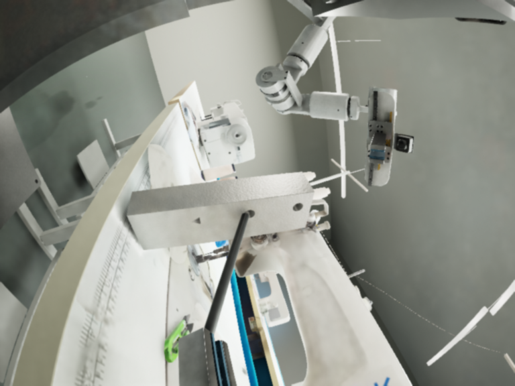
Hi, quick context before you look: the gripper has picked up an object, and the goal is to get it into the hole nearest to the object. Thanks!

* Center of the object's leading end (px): (245, 215)
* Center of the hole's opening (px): (249, 214)
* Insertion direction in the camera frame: [-0.23, -0.64, 0.73]
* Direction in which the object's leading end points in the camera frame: [0.16, -0.56, 0.81]
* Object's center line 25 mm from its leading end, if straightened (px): (251, 237)
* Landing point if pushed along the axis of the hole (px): (244, 214)
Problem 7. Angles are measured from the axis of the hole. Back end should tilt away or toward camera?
away
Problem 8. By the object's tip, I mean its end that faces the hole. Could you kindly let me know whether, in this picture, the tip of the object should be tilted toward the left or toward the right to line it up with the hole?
The tip should be tilted toward the left.
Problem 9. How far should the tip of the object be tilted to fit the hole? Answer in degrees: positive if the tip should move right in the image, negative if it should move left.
-21°
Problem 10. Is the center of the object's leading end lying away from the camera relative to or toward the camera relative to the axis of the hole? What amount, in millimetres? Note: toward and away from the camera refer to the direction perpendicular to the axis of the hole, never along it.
Toward, 1.6 mm
